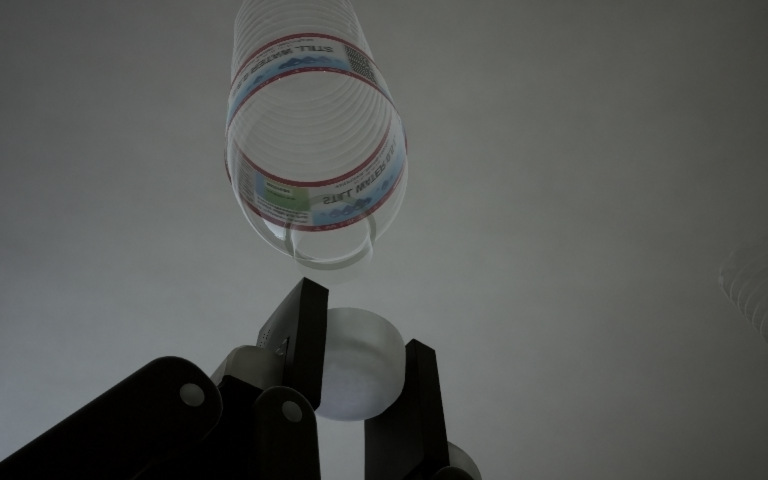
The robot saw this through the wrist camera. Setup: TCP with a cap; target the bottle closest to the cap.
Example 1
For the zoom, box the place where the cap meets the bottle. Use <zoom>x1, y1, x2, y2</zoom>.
<zoom>230, 160, 460, 390</zoom>
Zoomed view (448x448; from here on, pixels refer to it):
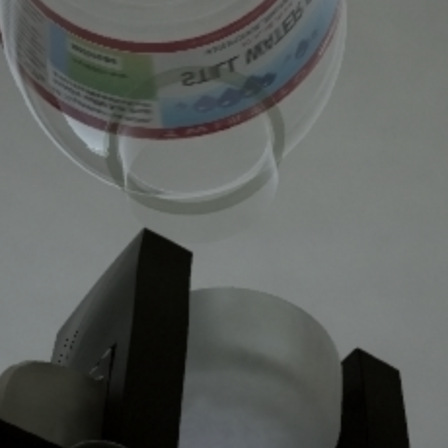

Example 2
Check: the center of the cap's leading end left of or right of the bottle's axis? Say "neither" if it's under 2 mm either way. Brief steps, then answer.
Leading end at [228, 369], bottle at [202, 185]
Gap along the axis ≈ 35.2 mm
Pushed straight on, it lands at [201, 196]
Its miss has a component of 2.9 px left
Scale that way ≈ 6.83 px/mm
Offset = 2.9 / 6.83 = 0.4 mm
So: neither

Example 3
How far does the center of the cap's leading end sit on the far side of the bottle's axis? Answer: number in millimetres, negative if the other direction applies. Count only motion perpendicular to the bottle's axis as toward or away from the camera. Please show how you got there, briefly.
Leading end at [228, 369], bottle at [202, 185]
Gap along the axis ≈ 35.2 mm
Pushed straight on, it lands at [201, 196]
Its miss has a component of 11.0 px away from the camera
Scale that way ≈ 5.32 px/mm
Offset = 11.0 / 5.32 = 2.1 mm
So: 2.1

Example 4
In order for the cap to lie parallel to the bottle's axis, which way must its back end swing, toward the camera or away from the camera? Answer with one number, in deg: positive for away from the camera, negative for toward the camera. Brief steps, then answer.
If it were straight, the cap would be seen about 47° from end-on
It's seen about 44° from end-on
Its back end leans 47 - 44 = 3° toward the camera, so its leading end points away from the camera
So: 3
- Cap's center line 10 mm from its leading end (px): [224, 429]
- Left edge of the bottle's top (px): [125, 197]
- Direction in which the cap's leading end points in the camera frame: [0.01, -0.57, 0.82]
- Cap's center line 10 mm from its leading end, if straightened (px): [238, 430]
